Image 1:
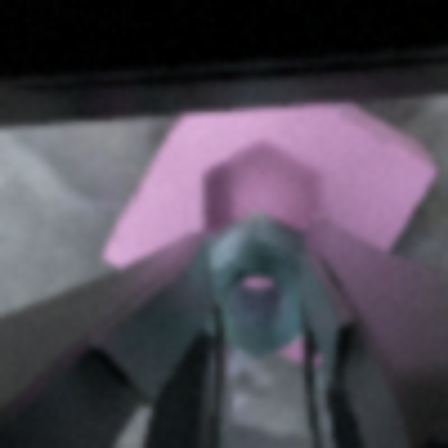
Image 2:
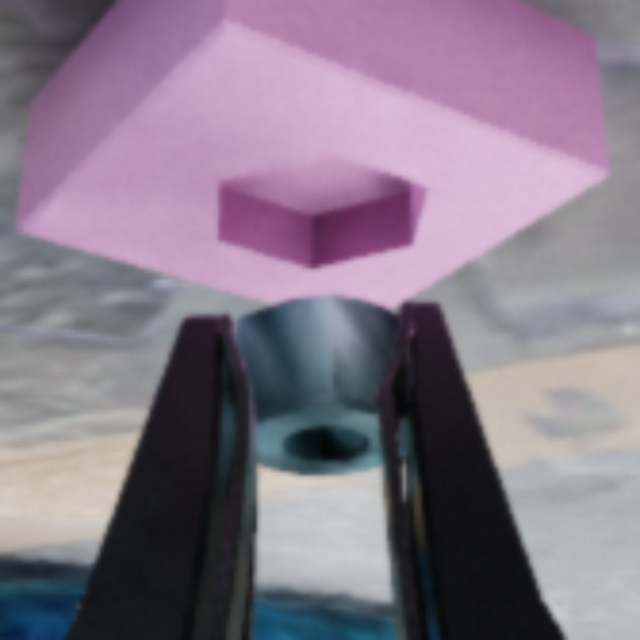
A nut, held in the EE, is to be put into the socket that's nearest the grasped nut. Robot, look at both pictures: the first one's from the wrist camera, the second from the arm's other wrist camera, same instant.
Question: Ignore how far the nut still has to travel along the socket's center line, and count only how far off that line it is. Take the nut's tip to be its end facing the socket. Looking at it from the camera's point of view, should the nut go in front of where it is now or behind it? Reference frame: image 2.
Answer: behind
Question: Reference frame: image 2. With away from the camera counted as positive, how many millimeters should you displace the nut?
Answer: 3.2 mm
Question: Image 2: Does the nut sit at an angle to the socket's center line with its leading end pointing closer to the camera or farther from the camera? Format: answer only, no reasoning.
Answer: Farther
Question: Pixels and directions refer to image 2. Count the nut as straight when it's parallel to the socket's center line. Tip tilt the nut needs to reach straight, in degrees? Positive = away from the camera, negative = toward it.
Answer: -2.5°
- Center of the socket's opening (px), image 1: (260, 206)
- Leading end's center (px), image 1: (258, 263)
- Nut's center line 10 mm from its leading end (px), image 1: (257, 300)
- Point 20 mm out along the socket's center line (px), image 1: (259, 259)
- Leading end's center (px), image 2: (323, 334)
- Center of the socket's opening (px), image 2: (320, 215)
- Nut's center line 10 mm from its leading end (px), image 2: (325, 434)
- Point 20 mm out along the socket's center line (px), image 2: (319, 401)
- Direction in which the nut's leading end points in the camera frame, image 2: [-0.04, -0.86, 0.51]
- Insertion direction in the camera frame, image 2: [-0.02, -0.88, 0.47]
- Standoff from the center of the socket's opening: 14.6 mm
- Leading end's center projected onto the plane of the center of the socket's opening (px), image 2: (323, 199)
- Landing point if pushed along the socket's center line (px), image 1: (259, 224)
